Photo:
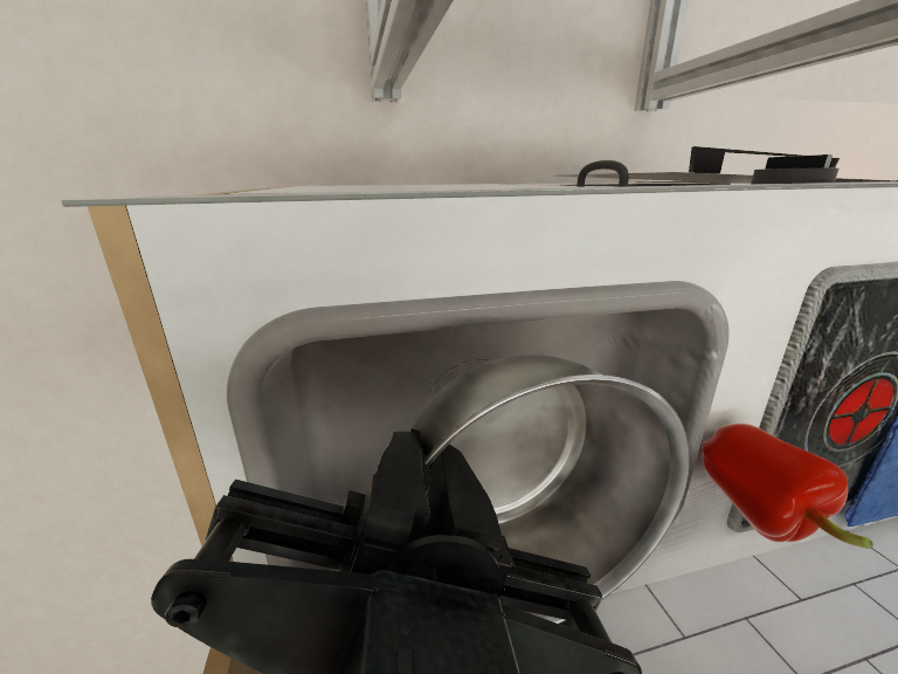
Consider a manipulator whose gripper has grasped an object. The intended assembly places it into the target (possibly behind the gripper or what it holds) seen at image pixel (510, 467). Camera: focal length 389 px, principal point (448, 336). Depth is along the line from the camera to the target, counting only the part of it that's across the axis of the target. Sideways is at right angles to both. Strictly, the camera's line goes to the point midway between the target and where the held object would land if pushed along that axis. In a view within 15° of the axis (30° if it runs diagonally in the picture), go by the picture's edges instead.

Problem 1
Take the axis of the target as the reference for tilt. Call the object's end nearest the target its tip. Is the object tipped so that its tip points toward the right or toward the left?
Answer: Its tip points toward the left.

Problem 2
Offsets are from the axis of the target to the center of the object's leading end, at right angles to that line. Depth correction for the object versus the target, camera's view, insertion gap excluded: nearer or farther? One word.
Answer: farther
